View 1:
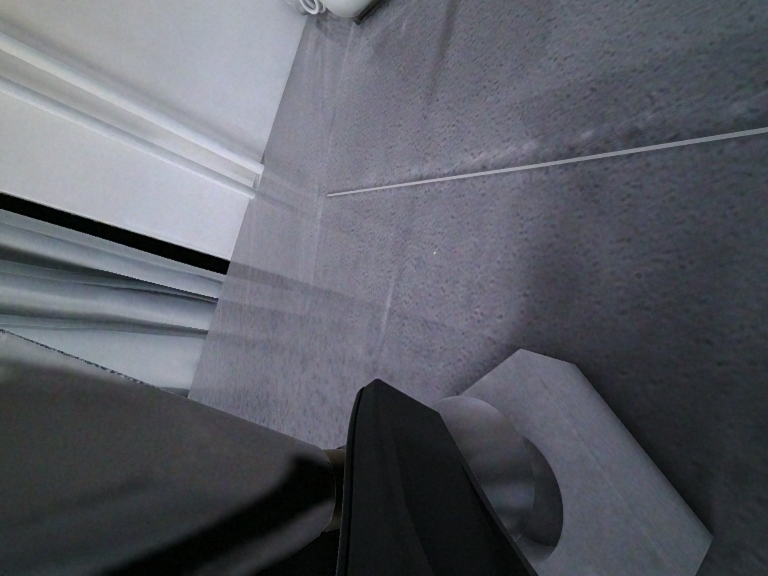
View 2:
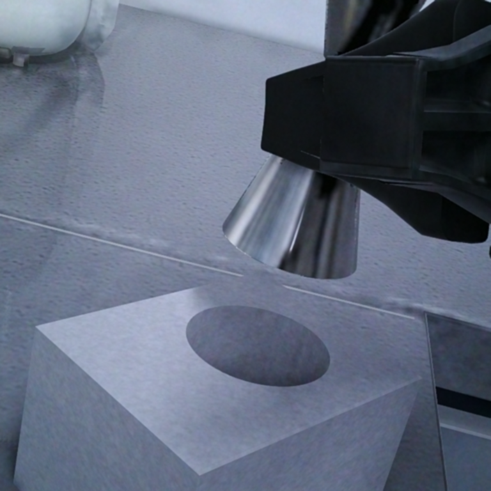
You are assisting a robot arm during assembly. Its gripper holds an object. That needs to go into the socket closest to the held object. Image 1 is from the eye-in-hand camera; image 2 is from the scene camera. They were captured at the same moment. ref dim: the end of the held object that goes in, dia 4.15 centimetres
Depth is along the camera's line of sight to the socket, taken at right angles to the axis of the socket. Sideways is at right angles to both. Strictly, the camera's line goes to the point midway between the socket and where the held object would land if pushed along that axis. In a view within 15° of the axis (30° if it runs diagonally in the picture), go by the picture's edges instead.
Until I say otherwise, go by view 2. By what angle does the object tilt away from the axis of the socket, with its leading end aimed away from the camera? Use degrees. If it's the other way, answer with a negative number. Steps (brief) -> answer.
If it were straight, the object would be seen about 67° from end-on
It's seen about 70° from end-on
Its back end leans 70 - 67 = 3° away from the camera, so its leading end points towards the camera
Answer: -3

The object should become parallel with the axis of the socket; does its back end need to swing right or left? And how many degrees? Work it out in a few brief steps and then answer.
Leading end at [289, 245]
50 mm back along its center line: [343, 84]
If it were straight, that would be at [332, 83]
The difference has a component of 11.3 px right
At about 3.65 px/mm, that's 11.3 / 3.65 = 3.1 mm
Its back end leans asin(3.1 / 50) = 4° that way, so its leading end points left
Answer: 4° left

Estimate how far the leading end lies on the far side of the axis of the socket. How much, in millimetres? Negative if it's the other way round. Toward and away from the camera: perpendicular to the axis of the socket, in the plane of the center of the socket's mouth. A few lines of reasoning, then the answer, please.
View 2: leading end at [289, 245], socket at [258, 343]
View 1: leading end at [462, 469], socket at [496, 490]
Let g be the gap along the axis, d the offset away from view 2's camera, and s the offset to the right in view 2
s ≈ 1.6 mm
In view 2 it looks 30.0 mm out along the axis: 0.87 g + 0.5 d = 30.0
In view 1 it looks 7.5 mm out along the axis: 0.52 g - 0.56 d - 0.64 s = 7.5
Solving: g = 28.2 mm, d = 11.0 mm
Answer: +11.0

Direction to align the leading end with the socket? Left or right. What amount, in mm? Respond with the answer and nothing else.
1.6 mm left
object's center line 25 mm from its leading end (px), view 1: [410, 476]
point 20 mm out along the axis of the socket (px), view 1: [464, 499]
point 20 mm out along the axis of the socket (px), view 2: [273, 284]
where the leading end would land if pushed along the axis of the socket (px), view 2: [268, 327]
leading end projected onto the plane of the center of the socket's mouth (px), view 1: [509, 462]

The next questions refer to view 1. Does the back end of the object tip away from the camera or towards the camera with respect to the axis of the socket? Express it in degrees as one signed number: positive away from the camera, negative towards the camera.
-5
